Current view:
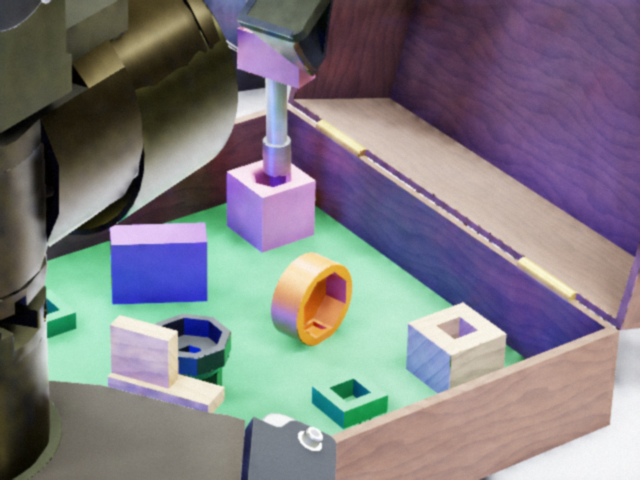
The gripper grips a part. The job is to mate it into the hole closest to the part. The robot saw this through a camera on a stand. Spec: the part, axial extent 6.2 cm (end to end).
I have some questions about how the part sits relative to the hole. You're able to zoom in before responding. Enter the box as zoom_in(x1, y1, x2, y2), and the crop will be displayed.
zoom_in(230, 90, 360, 220)
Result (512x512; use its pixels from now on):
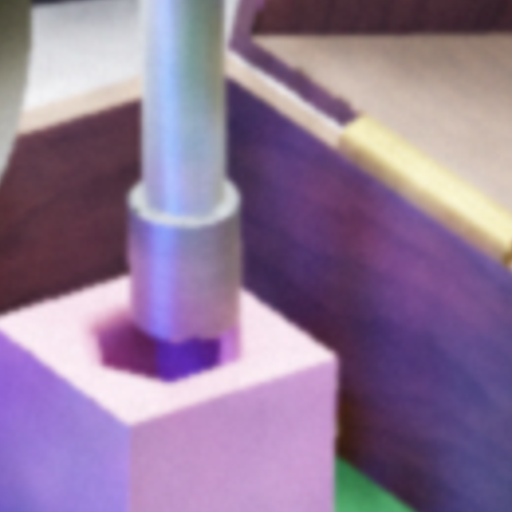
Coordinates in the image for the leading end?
[185, 315]
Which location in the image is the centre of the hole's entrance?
[161, 338]
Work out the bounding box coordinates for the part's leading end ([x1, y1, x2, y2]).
[130, 287, 241, 343]
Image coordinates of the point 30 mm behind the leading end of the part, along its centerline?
[183, 57]
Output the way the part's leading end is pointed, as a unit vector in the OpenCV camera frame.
[0.00, 0.85, 0.52]
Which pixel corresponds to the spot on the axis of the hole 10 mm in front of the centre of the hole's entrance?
[162, 252]
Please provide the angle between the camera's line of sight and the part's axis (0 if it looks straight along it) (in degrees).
60.0°
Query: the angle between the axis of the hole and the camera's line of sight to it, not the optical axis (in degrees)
60.9°
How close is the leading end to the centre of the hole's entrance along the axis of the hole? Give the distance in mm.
1 mm
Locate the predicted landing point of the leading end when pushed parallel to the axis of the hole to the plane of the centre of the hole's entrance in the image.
[185, 324]
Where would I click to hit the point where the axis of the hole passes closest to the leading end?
[161, 329]
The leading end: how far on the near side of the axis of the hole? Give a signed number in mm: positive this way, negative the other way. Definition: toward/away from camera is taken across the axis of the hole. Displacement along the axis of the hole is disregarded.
-3
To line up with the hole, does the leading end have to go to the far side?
no
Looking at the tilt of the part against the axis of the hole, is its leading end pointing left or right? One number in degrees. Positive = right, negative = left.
1.2
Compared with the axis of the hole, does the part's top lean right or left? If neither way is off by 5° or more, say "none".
none
